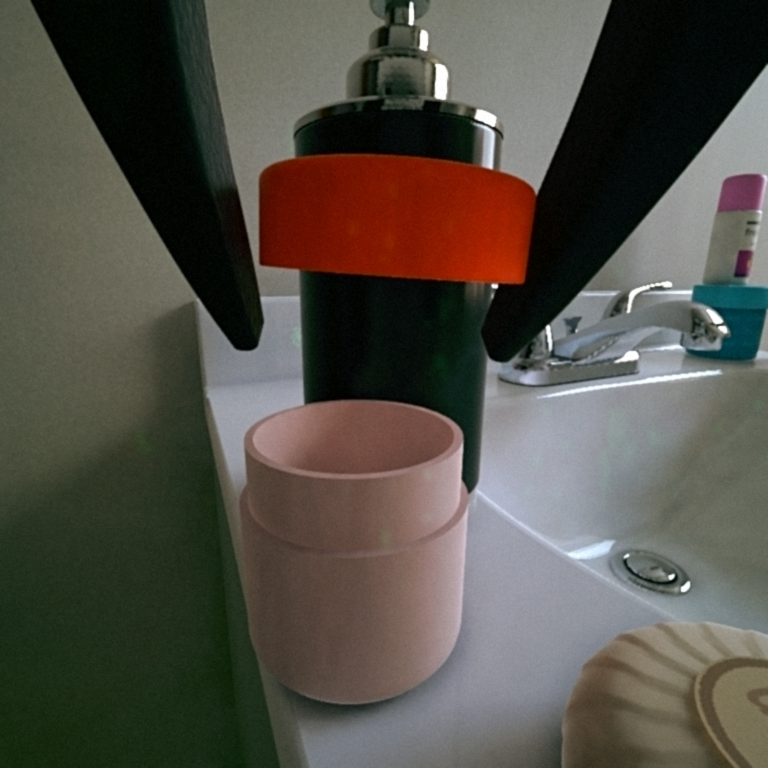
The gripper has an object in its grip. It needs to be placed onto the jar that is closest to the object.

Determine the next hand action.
Swing the object's upper end 3 degrees left, pivoting on its lower end. Move the object 0.8 cm left. Then push it straight on.
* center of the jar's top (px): (355, 430)
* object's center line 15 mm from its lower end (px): (396, 199)
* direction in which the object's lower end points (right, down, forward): [-0.07, 0.97, 0.25]
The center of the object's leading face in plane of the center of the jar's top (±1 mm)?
no
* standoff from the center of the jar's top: 3.6 cm
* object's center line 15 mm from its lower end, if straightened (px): (392, 199)
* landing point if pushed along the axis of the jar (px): (389, 431)
